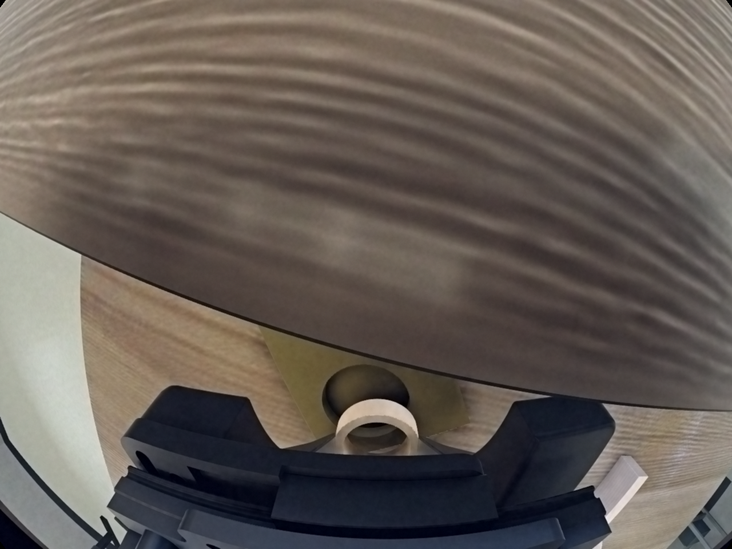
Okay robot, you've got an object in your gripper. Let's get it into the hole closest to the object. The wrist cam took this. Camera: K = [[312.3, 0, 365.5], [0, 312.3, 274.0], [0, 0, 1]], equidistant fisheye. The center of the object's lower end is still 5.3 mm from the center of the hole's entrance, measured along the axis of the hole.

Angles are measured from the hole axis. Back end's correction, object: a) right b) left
b

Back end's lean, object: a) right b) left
a

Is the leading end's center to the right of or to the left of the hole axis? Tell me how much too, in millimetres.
8.1 mm right

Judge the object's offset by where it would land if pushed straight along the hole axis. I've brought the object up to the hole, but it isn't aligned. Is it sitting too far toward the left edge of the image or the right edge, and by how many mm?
The right edge, 8.1 mm

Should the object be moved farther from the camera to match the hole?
No

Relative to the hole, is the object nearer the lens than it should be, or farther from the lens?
Farther

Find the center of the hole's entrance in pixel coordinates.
(365, 403)

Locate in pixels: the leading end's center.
(376, 430)

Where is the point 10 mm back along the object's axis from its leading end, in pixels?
(376, 442)

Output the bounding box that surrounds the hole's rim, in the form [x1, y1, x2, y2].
[322, 364, 410, 437]

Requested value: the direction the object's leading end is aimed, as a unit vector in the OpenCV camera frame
[0.04, -0.15, 0.99]

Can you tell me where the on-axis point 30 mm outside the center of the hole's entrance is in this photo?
(358, 438)

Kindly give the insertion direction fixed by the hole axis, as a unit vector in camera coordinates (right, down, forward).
[0.10, -0.15, 0.98]

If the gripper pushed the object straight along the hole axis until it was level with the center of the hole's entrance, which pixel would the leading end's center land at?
(377, 425)
